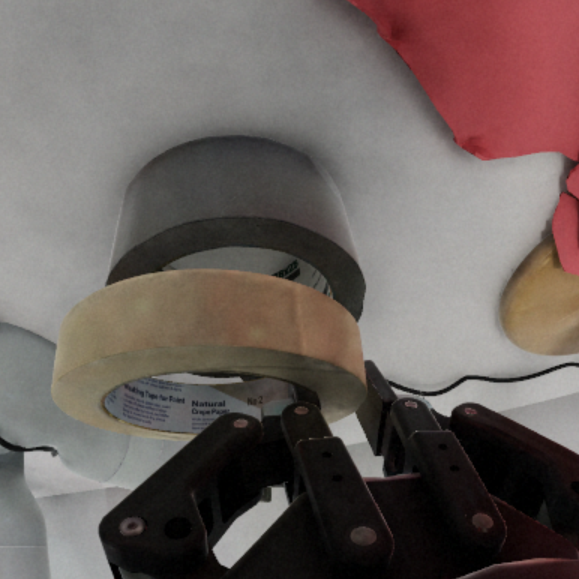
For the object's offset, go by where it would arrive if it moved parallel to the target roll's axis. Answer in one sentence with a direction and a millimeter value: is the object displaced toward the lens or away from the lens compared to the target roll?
It is displaced 8 mm away from the lens.
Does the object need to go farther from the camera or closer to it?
Closer to the camera, by 8 mm.
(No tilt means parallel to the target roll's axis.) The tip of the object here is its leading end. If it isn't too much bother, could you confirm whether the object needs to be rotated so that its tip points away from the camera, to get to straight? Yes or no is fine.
Yes
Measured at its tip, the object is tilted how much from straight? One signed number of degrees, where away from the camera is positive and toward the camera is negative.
-8°
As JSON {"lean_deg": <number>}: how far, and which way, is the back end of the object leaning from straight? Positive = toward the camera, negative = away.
{"lean_deg": -8}
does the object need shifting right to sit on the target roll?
yes
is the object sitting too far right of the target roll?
no
